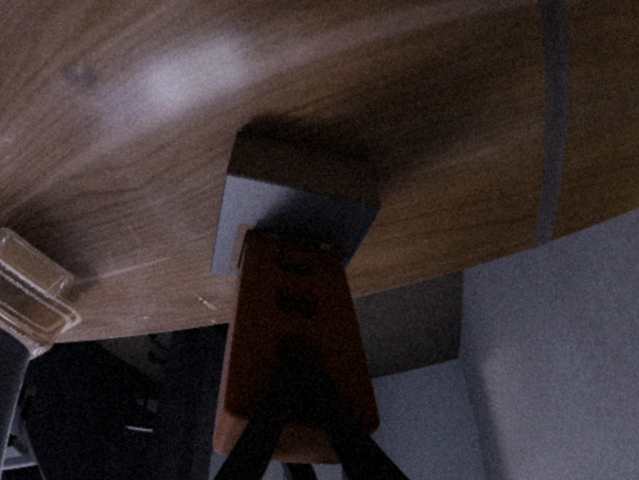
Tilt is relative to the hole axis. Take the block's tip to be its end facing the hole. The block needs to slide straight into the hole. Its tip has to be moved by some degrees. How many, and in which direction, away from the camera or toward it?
14 degrees, toward the camera.
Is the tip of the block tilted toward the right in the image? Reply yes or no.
no
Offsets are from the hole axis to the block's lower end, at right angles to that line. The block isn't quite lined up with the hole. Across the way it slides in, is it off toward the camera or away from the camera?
toward
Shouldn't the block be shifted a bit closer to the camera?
No
